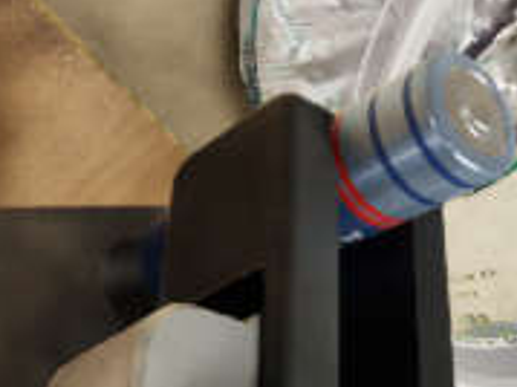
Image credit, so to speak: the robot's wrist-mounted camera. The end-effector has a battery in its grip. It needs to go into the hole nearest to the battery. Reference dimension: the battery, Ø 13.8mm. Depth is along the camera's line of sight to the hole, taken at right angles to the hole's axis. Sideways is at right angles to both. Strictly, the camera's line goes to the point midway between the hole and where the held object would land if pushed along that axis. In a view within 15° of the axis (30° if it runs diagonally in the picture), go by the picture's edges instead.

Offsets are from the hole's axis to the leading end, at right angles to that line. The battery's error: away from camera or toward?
Away from the camera.
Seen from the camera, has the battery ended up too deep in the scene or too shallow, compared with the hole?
Too deep
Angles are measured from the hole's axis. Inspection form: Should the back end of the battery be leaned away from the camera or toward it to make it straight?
The back end should be leaned 9° away from the camera.
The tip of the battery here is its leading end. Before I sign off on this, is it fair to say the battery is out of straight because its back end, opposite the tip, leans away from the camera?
No
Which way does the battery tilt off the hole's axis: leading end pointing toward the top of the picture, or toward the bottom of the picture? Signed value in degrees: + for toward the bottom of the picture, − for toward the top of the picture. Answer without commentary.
-8
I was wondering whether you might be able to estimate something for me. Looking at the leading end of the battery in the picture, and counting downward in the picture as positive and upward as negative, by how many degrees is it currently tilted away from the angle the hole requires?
-8°
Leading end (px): (181, 266)
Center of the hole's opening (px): (152, 288)
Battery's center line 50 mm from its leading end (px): (481, 108)
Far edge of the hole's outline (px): (181, 263)
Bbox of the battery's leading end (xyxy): [136, 217, 223, 317]
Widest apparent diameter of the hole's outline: 117 px
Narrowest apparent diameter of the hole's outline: 80 px
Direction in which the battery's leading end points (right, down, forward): [-0.67, 0.35, 0.65]
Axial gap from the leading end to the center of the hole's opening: 2.5 mm
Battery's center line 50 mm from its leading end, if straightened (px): (464, 27)
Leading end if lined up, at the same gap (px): (163, 279)
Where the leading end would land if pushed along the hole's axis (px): (170, 276)
